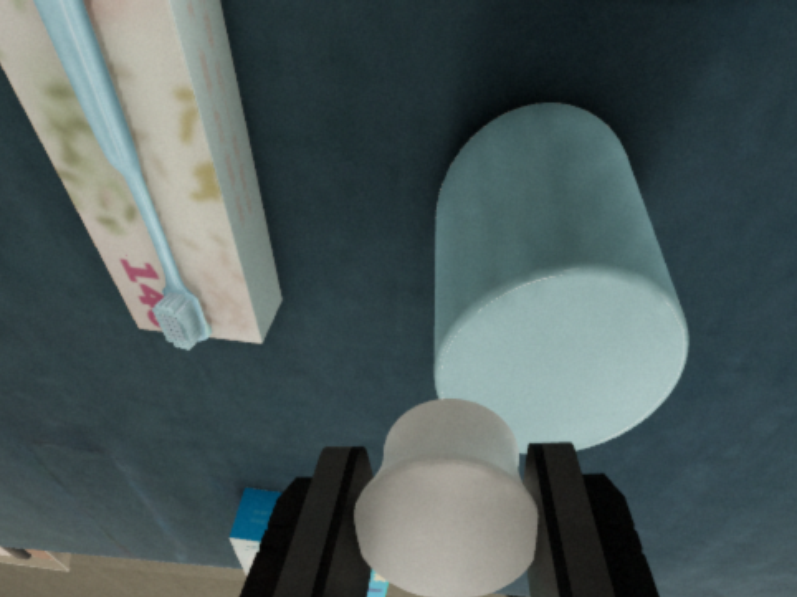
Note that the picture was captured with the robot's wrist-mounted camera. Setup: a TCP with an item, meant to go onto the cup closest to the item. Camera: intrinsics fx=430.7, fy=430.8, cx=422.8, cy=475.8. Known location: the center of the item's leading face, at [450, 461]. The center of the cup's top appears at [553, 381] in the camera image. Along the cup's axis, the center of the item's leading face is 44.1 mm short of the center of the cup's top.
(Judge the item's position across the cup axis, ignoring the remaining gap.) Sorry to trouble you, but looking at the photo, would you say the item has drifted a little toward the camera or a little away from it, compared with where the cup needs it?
toward
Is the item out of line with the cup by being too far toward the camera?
Yes
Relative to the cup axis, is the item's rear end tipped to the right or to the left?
right
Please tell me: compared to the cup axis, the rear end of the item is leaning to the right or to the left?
right
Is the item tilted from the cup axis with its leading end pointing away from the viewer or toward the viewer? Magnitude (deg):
18 degrees away
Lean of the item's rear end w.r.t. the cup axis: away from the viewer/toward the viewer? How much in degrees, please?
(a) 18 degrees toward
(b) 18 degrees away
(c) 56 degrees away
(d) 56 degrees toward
a
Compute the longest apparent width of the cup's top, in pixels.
260
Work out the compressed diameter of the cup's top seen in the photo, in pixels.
184
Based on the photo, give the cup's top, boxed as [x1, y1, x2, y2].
[434, 264, 690, 454]
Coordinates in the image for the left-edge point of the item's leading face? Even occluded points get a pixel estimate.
[384, 467]
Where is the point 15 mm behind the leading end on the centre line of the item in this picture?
[447, 507]
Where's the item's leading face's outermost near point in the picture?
[439, 399]
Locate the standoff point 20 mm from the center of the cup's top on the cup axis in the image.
[561, 432]
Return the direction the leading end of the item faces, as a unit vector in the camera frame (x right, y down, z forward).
[0.09, -0.58, 0.81]
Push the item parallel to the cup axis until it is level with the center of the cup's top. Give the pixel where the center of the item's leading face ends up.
[456, 331]
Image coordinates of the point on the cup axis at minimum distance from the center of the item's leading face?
[573, 509]
